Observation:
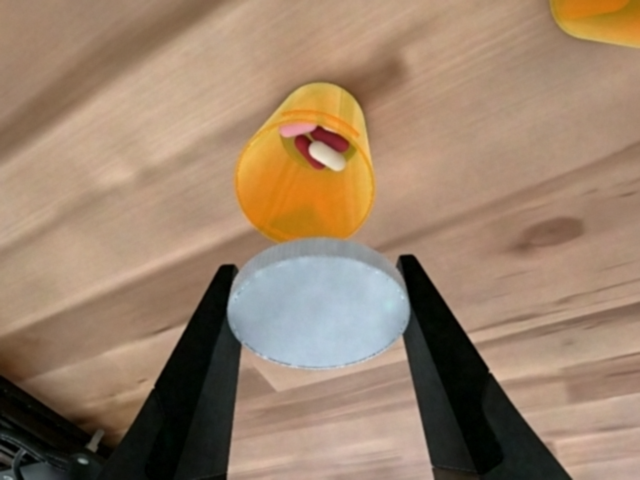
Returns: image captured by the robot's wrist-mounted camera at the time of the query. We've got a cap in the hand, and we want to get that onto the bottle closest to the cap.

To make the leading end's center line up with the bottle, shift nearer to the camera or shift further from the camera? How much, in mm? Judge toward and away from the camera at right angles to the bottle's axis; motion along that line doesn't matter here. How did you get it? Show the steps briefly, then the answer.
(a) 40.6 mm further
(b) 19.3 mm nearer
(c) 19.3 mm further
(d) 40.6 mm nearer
Leading end at (318, 302), bottle at (303, 191)
Gap along the axis ≈ 24.4 mm
Pushed straight on, it lands at (325, 250)
Its miss has a component of 53.8 px further from the camera
Scale that way ≈ 2.79 px/mm
Offset = 53.8 / 2.79 = 19.3 mm
=> b
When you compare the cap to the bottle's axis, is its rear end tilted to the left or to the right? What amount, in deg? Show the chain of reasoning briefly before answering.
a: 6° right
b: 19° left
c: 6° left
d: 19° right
Leading end at (318, 302)
10 mm back along its center line: (319, 334)
If it were straight, that would be at (315, 331)
The difference has a component of 4.7 px to the right
At about 4.1 px/mm, that's 4.7 / 4.1 = 1.1 mm
Its rear end leans asin(1.1 / 10) = 6° that way, so its leading end points to the left
=> a
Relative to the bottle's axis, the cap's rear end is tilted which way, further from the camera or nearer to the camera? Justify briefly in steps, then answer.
If it were straight, the cap would be seen about 43° from end-on
It's seen about 50° from end-on
Its rear end leans 50 - 43 = 7° further from the camera, so its leading end points nearer to the camera
=> further
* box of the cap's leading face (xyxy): [231, 236, 406, 351]
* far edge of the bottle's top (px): (295, 249)
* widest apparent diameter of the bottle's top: 142 px
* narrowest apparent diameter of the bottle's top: 127 px
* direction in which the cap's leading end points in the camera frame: [-0.02, -0.65, 0.76]
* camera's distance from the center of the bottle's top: 10.4 cm
